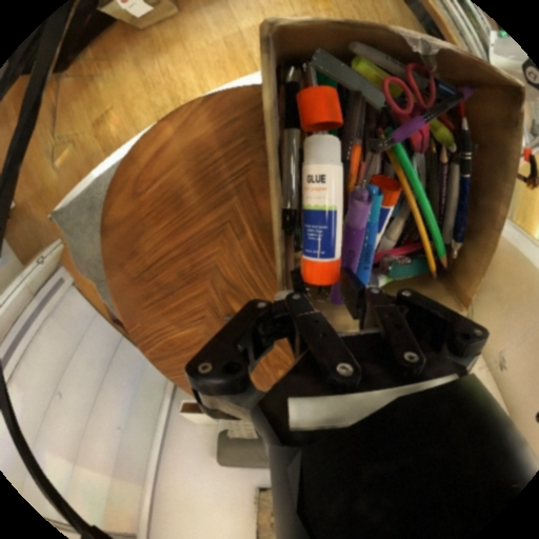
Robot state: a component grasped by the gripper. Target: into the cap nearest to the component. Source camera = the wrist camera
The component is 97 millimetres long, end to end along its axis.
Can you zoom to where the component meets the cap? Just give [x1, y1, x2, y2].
[230, 80, 410, 260]
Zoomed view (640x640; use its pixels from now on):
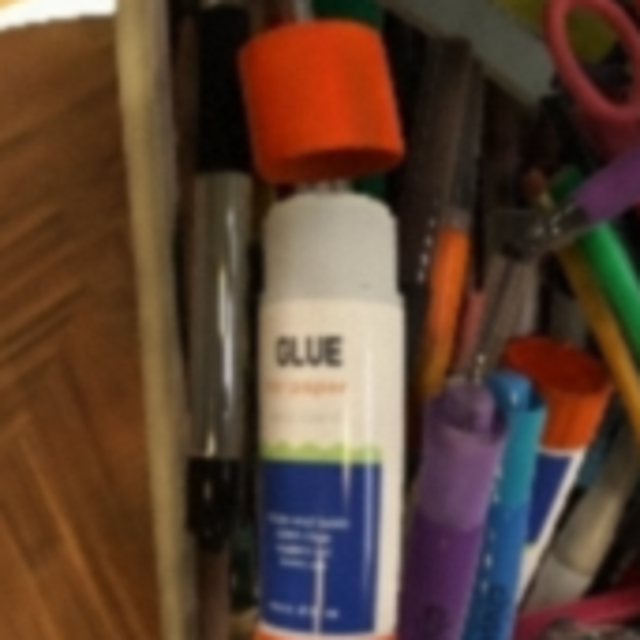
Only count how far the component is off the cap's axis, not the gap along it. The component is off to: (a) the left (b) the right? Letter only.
a
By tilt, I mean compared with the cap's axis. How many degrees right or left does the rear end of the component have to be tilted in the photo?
6.4° right.
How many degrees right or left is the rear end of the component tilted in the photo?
6.4° left.
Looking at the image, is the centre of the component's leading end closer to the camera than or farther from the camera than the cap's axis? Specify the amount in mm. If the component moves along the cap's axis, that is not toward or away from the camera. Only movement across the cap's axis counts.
Hard to tell from this view: somewhere between 7.0 mm closer and 6.0 mm farther. I'd look again from closer, or from another side.
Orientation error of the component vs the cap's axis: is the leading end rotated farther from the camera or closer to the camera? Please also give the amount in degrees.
farther, 5.2 degrees
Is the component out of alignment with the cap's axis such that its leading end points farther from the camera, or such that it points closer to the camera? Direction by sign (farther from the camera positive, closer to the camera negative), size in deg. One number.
5.2
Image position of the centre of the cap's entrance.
(331, 166)
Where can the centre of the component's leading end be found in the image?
(328, 206)
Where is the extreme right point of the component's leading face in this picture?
(388, 206)
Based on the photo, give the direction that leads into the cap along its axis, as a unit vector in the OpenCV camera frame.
[-0.16, -0.93, -0.32]
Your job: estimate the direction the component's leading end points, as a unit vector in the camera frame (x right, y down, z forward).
[-0.03, -0.96, -0.27]
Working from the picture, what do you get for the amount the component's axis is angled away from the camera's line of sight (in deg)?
73.6 degrees
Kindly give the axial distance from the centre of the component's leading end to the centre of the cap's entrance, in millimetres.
7.9 mm
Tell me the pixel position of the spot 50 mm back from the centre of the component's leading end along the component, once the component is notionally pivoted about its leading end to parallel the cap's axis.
(365, 467)
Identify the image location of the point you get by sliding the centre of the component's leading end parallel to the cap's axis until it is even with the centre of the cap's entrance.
(321, 167)
